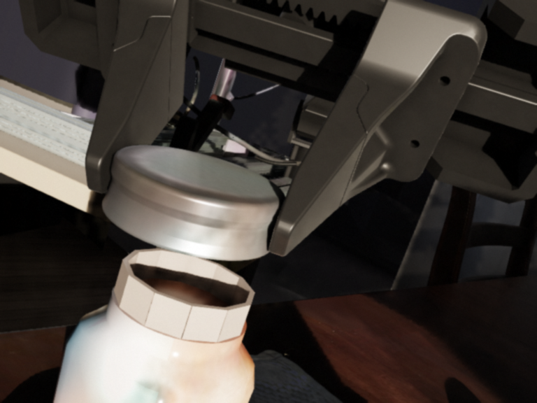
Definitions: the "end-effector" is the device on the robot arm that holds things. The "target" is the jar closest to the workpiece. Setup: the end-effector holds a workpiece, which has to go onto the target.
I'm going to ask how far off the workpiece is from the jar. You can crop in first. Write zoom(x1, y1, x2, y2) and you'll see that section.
zoom(0, 80, 300, 380)
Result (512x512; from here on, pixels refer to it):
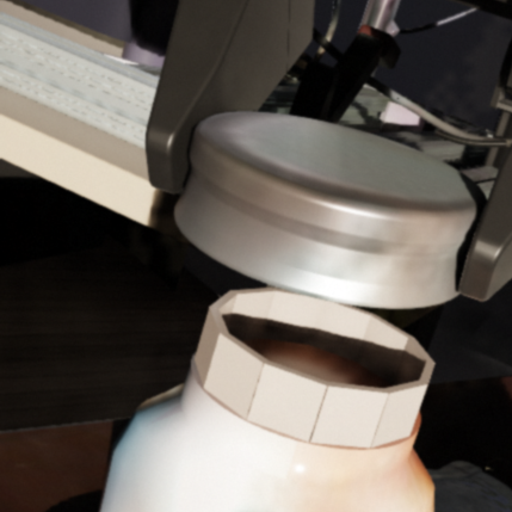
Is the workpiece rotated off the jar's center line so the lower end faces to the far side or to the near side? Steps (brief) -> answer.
Lower end at [324, 243]
10 mm back along its center line: [341, 177]
If it were straight, that would be at [344, 177]
The difference has a component of 0.9 px to the near side
At about 1.45 px/mm, that's 0.9 / 1.45 = 0.6 mm
Its rear end leans asin(0.6 / 10) = 3° that way, so its lower end points to the far side
So: Far side
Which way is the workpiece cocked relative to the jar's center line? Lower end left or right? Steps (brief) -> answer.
Lower end at [324, 243]
10 mm back along its center line: [341, 177]
If it were straight, that would be at [344, 177]
The difference has a component of 2.9 px left
At about 7.19 px/mm, that's 2.9 / 7.19 = 0.4 mm
Its rear end leans asin(0.4 / 10) = 2° that way, so its lower end points right
So: Right
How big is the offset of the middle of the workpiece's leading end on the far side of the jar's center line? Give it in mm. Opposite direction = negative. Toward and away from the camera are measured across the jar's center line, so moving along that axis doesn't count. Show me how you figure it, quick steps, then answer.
Lower end at [324, 243], jar at [325, 335]
Gap along the axis ≈ 16.7 mm
Pushed straight on, it lands at [291, 348]
Its miss has a component of 21.6 px to the near side
Scale that way ≈ 2.48 px/mm
Offset = 21.6 / 2.48 = 8.7 mm
So: -8.7
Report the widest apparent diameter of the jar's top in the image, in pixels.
231 px
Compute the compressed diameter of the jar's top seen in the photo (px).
84 px
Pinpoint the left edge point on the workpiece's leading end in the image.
[178, 203]
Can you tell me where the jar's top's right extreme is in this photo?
[435, 368]
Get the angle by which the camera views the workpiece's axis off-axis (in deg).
71°
